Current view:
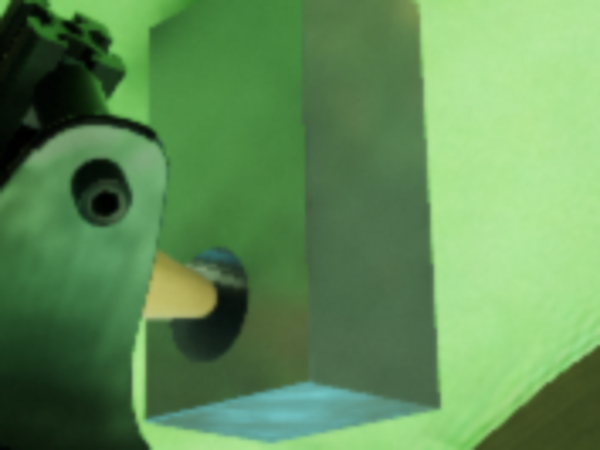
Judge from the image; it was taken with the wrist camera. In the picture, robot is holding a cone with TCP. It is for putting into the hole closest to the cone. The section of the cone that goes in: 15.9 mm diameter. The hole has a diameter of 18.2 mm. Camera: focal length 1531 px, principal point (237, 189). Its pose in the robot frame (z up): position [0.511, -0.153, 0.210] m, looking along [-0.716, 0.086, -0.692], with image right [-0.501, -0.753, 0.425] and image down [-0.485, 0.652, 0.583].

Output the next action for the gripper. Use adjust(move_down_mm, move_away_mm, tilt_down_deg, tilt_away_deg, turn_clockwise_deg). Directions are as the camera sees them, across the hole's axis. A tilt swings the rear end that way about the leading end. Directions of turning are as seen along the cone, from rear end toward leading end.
adjust(0.7, 3.6, 1, -4, 0)

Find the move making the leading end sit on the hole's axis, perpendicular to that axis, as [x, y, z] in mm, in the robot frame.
[-0.9, 2.3, -2.7]

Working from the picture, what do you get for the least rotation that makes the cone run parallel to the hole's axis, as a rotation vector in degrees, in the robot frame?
[2, -4, -1]

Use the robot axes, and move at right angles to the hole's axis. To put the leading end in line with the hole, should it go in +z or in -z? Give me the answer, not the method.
-z

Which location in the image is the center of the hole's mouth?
(208, 304)

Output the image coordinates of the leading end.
(211, 300)

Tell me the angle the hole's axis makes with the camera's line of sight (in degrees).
50 degrees

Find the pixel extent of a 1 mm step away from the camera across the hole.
4.1

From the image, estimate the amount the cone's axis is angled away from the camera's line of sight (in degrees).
54 degrees

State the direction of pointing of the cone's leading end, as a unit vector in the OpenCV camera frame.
[0.78, 0.25, 0.58]

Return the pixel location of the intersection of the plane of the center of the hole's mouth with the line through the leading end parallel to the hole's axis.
(224, 303)

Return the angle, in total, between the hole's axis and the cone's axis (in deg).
5 degrees
